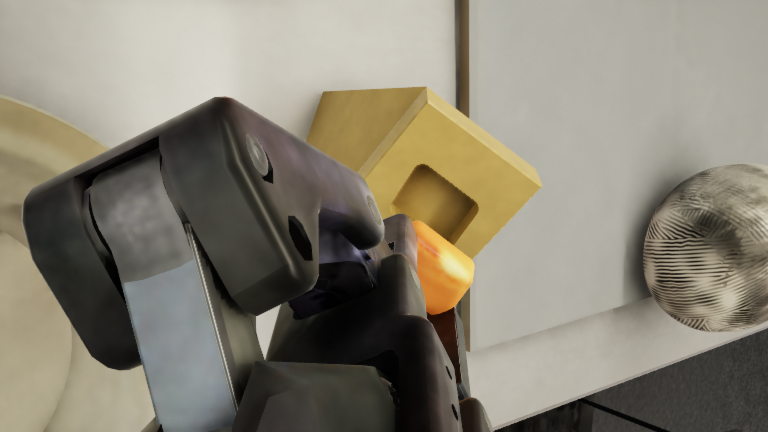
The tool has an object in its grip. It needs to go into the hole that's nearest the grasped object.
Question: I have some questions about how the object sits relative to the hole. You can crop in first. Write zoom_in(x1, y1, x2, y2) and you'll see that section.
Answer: zoom_in(310, 100, 560, 350)
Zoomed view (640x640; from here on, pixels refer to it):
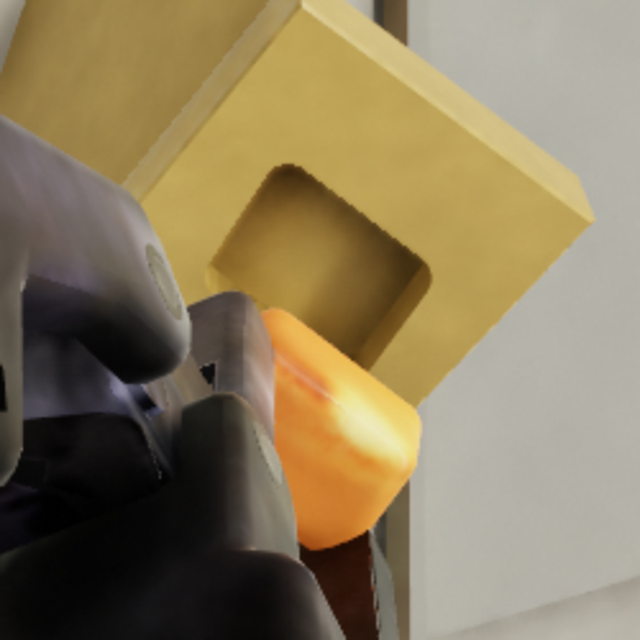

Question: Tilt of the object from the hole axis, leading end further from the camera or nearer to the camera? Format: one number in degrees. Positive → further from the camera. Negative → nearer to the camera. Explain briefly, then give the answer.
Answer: Leading end at (309, 406)
10 mm back along its center line: (305, 454)
If it were straight, that would be at (313, 456)
The difference has a component of 2.5 px nearer to the camera
At about 8.55 px/mm, that's 2.5 / 8.55 = 0.3 mm
Its tail end leans asin(0.3 / 10) = 2° that way, so its leading end points further from the camera
Answer: 2

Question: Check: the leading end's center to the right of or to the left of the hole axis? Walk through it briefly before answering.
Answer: Leading end at (309, 406), hole at (318, 276)
Gap along the axis ≈ 32.6 mm
Pushed straight in, it lands at (301, 269)
Its miss has a component of 17.0 px to the left
Scale that way ≈ 8.3 px/mm
Offset = 17.0 / 8.3 = 2.0 mm
Answer: left

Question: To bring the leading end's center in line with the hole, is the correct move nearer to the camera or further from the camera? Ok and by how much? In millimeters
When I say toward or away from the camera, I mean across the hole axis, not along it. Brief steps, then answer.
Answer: Leading end at (309, 406), hole at (318, 276)
Gap along the axis ≈ 32.6 mm
Pushed straight in, it lands at (301, 269)
Its miss has a component of 8.4 px nearer to the camera
Scale that way ≈ 7.43 px/mm
Offset = 8.4 / 7.43 = 1.1 mm
Answer: further, 1.1 mm

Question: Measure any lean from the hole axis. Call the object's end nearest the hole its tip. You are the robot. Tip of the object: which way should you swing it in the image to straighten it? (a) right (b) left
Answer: b

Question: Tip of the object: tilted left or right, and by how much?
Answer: Right by 4°
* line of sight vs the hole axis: 26°
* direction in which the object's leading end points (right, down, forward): [0.11, -0.43, 0.90]
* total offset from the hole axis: 2.3 mm
